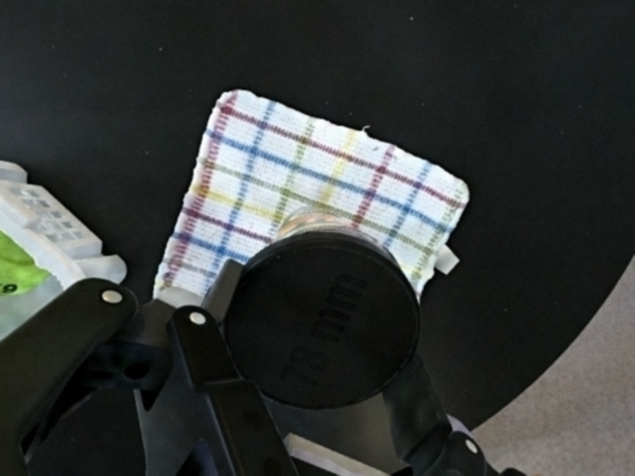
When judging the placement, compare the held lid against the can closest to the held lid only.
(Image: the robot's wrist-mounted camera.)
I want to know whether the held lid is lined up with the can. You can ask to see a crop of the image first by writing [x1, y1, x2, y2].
[100, 110, 420, 430]
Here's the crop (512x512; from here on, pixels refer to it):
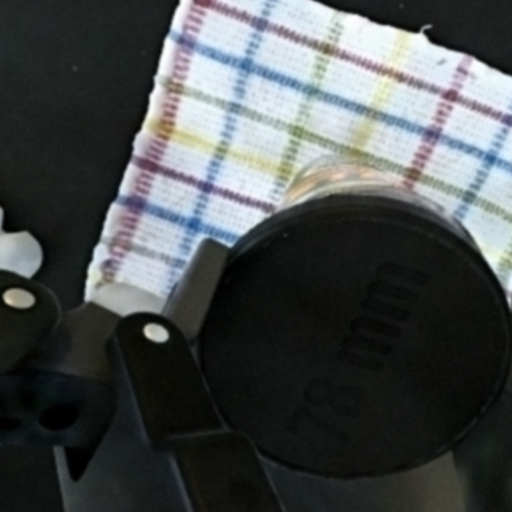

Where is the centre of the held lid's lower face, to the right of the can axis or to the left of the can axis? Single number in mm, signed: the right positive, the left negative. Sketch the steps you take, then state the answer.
Leading end at [353, 337], can at [366, 312]
Gap along the axis ≈ 15.9 mm
Pushed straight on, it lands at [349, 316]
Its miss has a component of 17.4 px to the left
Scale that way ≈ 3.47 px/mm
Offset = 17.4 / 3.47 = 5.0 mm
Answer: -5.0

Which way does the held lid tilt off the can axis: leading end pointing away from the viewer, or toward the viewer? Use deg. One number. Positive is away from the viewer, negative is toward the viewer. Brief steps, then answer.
If it were straight, the held lid would be seen about 22° from end-on
It's seen about 34° from end-on
Its tail end leans 34 - 22 = 12° away from the viewer, so its leading end points toward the viewer
Answer: -12

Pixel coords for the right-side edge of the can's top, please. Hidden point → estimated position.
[493, 285]

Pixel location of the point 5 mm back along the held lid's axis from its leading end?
[354, 348]

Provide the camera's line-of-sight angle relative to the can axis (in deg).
20°

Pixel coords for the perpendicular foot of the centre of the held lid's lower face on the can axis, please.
[372, 333]
